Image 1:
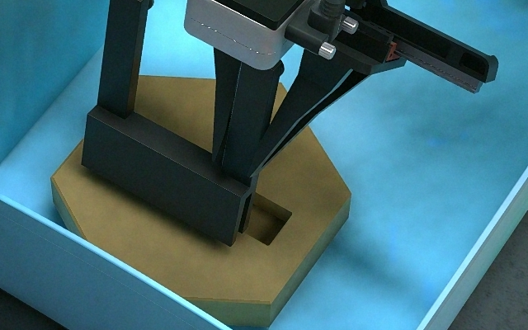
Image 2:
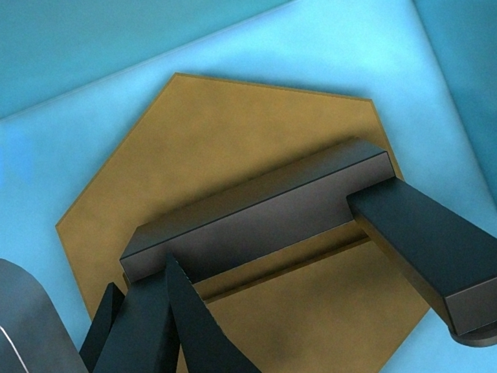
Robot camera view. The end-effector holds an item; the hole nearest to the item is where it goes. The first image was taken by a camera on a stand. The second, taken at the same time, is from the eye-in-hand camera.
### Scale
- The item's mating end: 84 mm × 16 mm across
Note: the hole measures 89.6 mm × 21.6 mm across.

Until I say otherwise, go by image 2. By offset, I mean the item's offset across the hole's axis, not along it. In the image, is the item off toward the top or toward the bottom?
Top
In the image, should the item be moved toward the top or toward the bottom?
Bottom
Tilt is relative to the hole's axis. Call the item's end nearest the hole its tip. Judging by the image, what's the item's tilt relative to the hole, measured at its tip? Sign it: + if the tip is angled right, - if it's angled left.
-5°
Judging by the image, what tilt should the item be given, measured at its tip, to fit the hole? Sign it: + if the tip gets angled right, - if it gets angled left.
5°
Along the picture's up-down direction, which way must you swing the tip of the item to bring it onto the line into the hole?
Downward
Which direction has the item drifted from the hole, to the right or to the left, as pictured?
It has drifted to the right.
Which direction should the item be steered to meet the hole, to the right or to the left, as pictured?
It should be steered to the left.
